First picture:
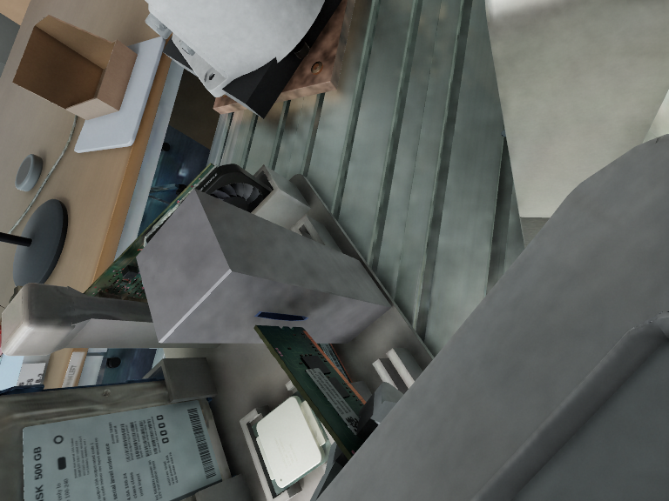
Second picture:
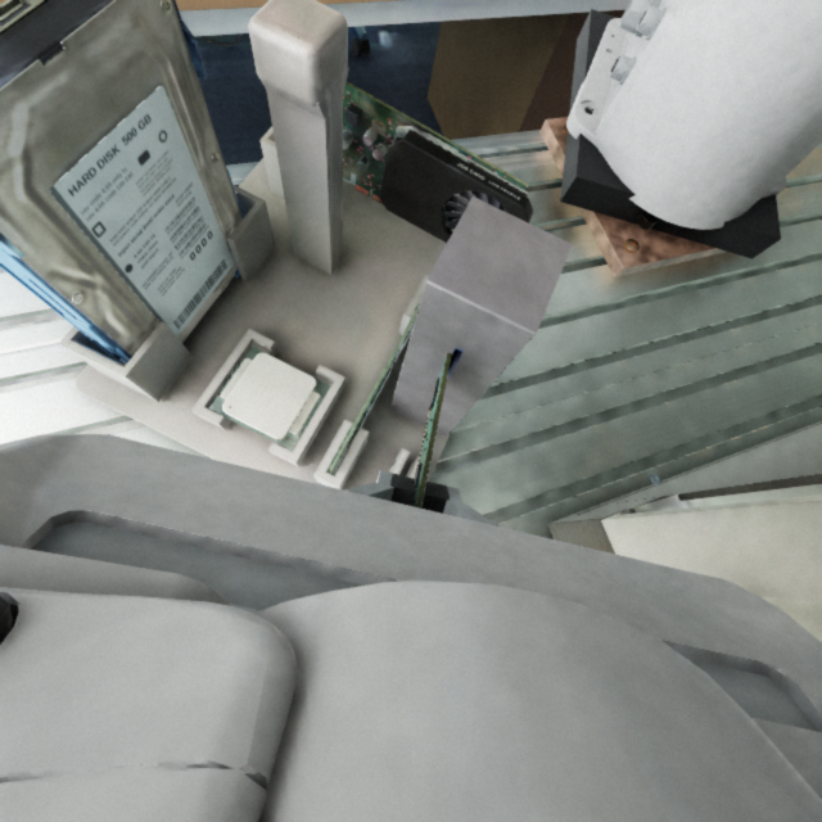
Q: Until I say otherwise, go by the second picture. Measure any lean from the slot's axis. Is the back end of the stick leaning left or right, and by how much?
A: Right, 13°

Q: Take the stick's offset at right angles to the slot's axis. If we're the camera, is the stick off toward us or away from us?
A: toward us

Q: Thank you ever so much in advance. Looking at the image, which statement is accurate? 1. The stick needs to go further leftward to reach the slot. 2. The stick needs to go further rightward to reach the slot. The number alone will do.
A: 2

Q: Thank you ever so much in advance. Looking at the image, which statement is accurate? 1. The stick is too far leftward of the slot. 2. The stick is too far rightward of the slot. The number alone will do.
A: 1

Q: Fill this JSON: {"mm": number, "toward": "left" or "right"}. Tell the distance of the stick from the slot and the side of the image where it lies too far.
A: {"mm": 2, "toward": "left"}
